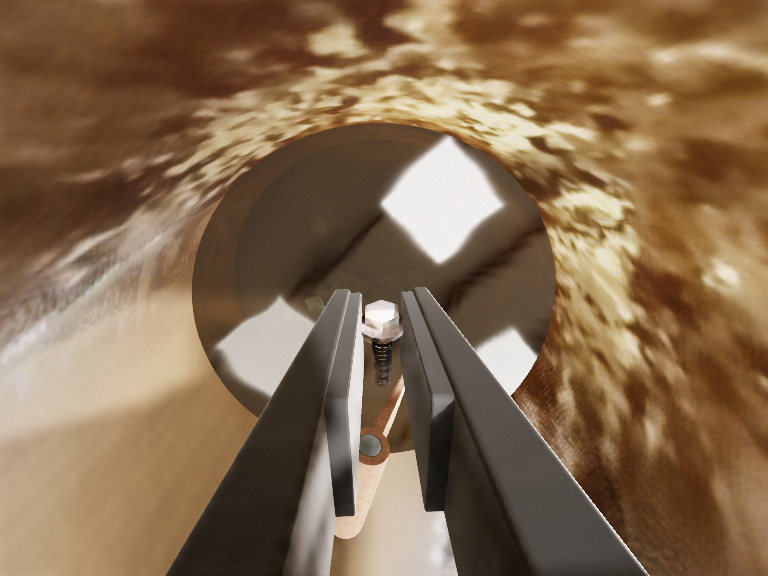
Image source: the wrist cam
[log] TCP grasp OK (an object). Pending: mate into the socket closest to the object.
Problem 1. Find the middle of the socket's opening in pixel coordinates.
(369, 444)

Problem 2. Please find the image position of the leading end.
(382, 380)

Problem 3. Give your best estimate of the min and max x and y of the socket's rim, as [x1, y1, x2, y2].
[357, 434, 381, 456]

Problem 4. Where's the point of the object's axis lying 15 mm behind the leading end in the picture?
(382, 346)

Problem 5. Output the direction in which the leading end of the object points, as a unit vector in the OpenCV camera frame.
[0.00, 0.84, 0.54]

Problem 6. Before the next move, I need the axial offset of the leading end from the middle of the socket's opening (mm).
30.5 mm

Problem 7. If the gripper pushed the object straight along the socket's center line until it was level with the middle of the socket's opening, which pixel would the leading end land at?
(360, 449)

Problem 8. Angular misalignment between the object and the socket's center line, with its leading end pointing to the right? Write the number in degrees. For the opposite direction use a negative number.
+11

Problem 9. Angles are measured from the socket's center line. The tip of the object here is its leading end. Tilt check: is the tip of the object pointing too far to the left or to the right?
right

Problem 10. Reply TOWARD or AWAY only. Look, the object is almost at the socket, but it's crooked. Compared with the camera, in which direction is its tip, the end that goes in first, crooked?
AWAY

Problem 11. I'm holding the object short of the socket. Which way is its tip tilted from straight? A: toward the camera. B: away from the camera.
B

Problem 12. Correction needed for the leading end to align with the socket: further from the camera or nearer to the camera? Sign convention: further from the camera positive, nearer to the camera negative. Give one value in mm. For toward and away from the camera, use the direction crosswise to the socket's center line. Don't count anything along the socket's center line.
+3.2

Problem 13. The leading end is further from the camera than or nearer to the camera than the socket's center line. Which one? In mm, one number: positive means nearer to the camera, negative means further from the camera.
+3.2

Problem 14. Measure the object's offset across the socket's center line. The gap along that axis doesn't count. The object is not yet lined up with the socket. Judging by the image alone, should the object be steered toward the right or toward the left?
Toward the right

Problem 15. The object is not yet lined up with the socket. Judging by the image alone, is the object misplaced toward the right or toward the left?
Toward the left
